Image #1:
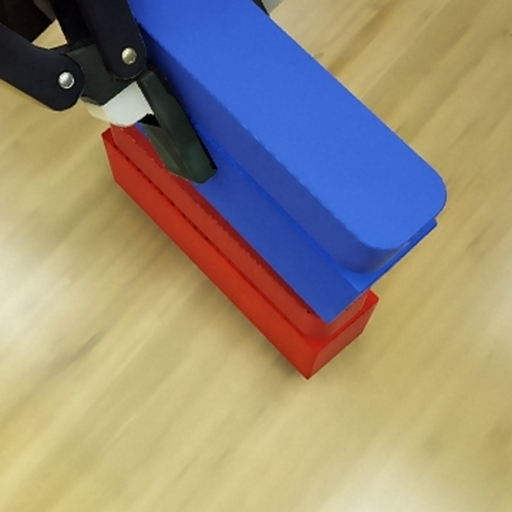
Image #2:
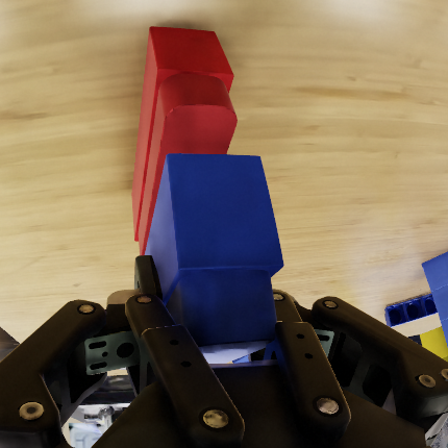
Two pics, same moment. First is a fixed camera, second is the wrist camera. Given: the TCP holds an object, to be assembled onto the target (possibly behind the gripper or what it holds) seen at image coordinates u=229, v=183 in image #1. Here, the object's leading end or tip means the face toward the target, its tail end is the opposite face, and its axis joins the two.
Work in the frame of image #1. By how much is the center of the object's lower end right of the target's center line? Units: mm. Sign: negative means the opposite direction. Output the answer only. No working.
0

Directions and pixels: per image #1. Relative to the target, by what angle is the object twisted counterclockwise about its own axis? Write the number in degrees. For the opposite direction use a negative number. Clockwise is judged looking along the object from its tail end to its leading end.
1

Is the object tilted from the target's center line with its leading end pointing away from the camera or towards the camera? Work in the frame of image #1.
away

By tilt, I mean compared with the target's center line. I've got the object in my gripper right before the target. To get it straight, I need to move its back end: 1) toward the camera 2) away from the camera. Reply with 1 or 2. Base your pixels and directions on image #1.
2
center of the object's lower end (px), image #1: (229, 160)
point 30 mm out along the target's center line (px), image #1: (229, 137)
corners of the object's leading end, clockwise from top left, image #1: (77, 65), (142, 16), (396, 264), (328, 325)
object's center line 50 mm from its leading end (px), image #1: (248, 81)
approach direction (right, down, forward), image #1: [0.12, 0.38, 0.92]
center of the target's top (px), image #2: (178, 207)
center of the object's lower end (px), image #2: (182, 236)
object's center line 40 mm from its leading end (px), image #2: (191, 323)
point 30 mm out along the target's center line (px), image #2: (186, 262)
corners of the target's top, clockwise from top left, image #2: (166, 103), (243, 108), (185, 268), (138, 269)
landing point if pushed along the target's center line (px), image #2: (178, 207)
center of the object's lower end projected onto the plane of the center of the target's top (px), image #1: (229, 184)

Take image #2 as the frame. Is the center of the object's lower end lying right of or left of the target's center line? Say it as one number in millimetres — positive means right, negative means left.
0

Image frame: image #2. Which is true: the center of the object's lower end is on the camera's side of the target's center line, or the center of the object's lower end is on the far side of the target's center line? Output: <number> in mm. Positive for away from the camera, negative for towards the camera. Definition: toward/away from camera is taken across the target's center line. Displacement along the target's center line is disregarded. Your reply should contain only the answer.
0
